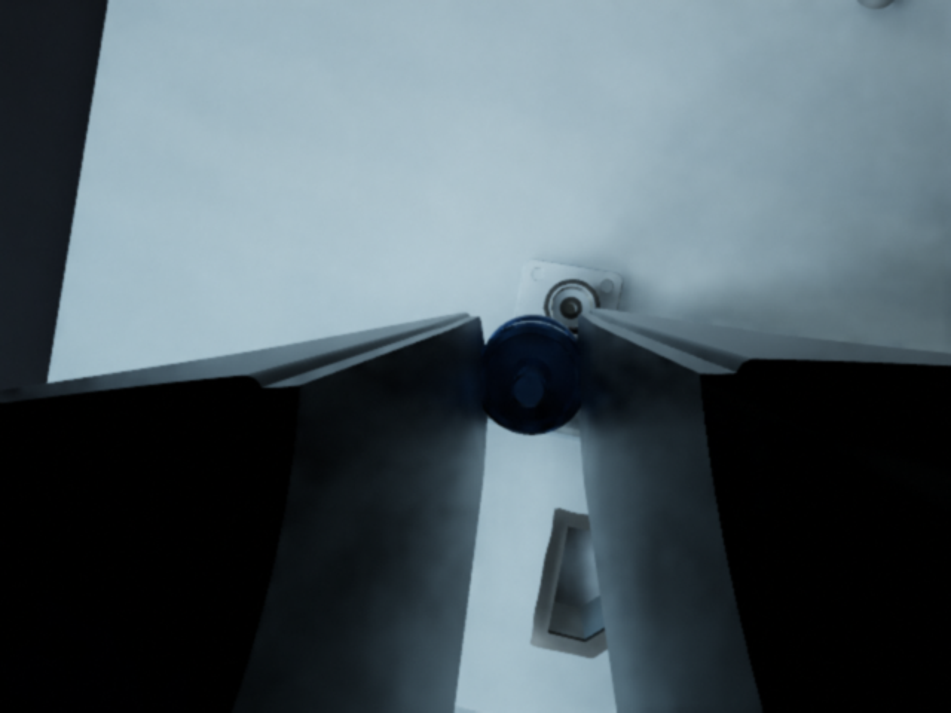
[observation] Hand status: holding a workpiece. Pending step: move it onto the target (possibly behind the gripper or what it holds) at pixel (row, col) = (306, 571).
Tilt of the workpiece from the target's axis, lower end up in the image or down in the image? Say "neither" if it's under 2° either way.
up
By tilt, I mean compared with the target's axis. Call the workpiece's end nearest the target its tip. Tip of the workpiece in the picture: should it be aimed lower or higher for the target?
lower
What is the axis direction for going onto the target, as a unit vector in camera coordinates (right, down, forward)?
[0.11, -0.01, 0.99]
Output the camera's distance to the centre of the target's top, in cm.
8.0 cm
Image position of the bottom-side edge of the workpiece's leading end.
(532, 413)
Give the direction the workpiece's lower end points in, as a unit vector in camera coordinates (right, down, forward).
[0.13, -0.10, 0.99]
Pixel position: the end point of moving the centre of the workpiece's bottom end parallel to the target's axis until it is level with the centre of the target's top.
(532, 362)
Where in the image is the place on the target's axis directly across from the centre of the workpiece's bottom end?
(576, 301)
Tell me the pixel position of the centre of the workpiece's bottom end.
(532, 364)
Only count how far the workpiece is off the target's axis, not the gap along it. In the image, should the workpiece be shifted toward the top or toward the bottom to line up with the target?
Toward the top
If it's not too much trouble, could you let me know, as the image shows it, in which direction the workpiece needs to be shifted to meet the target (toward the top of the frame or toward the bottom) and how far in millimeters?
Toward the top of the frame, 8.5 mm
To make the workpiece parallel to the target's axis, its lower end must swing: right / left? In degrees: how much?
1° left
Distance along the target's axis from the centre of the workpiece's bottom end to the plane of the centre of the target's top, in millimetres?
Unclear when looking along the axis: probably 4 to 15 mm. A look from the side would help.
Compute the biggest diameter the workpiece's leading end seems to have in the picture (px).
100
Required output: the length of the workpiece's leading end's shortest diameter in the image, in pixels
98
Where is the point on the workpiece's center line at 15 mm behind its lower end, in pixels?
(530, 380)
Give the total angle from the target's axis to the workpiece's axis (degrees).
5
